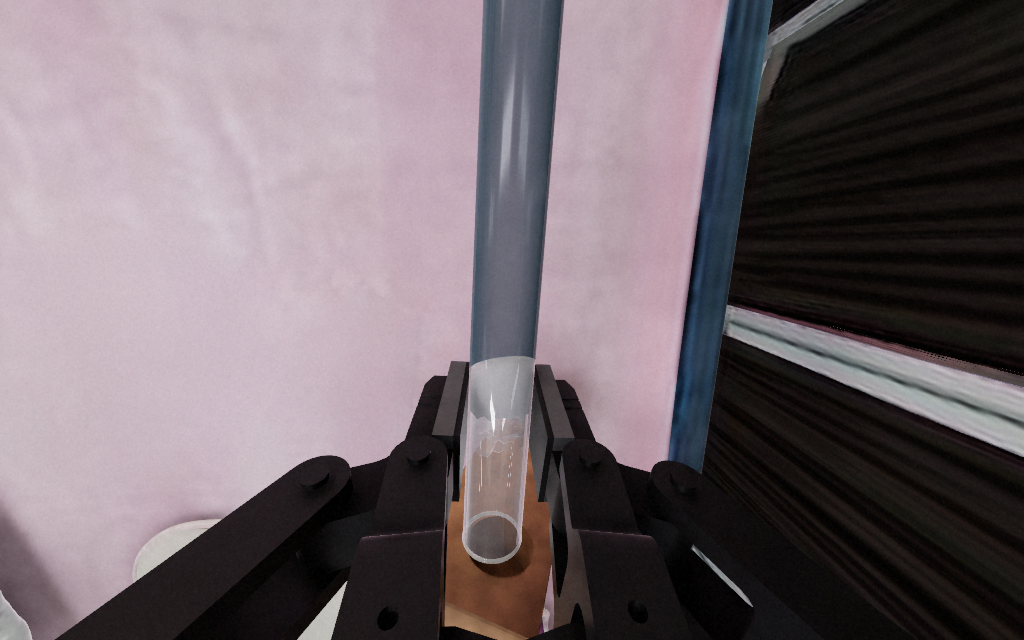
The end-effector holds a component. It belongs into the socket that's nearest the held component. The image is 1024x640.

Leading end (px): (492, 537)
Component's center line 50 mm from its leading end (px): (499, 405)
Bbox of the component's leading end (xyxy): [462, 513, 521, 565]
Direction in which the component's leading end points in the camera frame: [-0.06, 0.98, 0.20]
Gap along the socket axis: 2.0 mm
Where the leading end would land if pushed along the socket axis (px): (491, 542)
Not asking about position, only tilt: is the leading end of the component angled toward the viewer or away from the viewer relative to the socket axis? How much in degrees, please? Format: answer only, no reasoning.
0°
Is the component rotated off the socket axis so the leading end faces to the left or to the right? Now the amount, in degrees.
Right, 5°
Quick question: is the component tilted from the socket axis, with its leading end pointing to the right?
Yes
